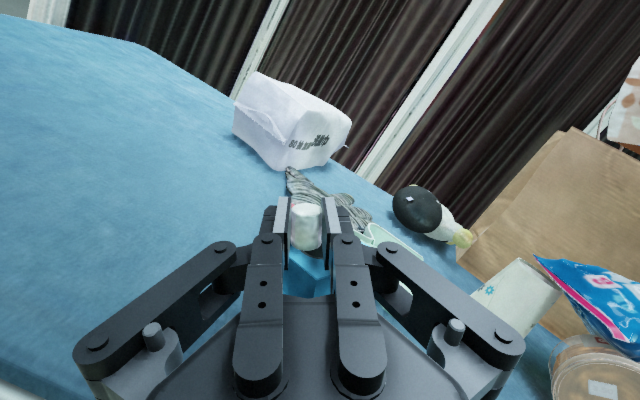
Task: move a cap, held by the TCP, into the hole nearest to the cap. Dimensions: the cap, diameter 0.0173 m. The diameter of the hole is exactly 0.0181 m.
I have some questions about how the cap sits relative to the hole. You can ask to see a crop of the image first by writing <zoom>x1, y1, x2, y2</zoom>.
<zoom>250, 180, 350, 280</zoom>
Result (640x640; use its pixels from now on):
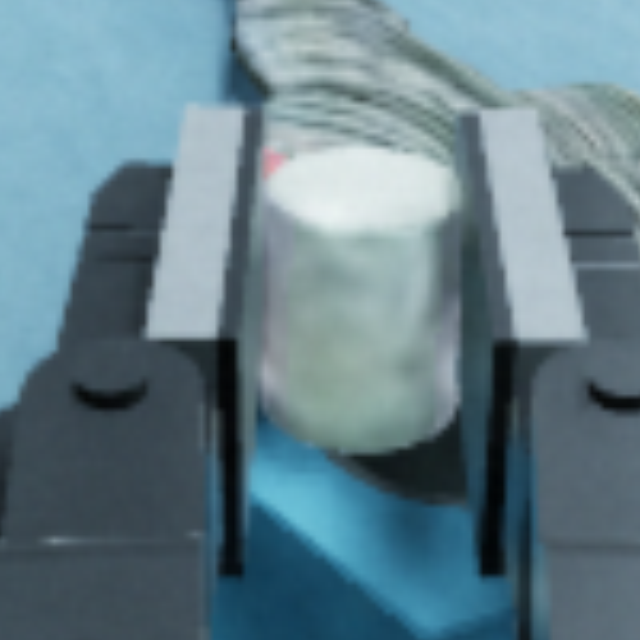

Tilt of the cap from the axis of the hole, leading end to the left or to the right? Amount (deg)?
Right, 7.7°

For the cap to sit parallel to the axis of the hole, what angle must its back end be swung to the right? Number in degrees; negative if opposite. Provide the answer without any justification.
+7.7

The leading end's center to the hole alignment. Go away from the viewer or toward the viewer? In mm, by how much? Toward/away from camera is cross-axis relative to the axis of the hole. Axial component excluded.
Away, 0.7 mm

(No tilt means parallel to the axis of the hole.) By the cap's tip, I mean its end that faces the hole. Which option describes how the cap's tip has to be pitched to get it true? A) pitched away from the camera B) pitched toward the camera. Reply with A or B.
B

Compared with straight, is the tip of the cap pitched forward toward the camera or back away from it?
The tip is pitched back away from the camera.
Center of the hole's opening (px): (437, 447)
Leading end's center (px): (359, 406)
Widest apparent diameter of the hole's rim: 202 px
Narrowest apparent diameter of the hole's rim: 87 px
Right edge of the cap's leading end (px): (457, 413)
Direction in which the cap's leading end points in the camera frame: [-0.04, 0.93, 0.36]
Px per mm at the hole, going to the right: 11.2
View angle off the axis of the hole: 64.9°
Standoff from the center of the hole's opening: 2.8 mm
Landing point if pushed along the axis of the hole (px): (354, 435)
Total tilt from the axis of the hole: 9.5°
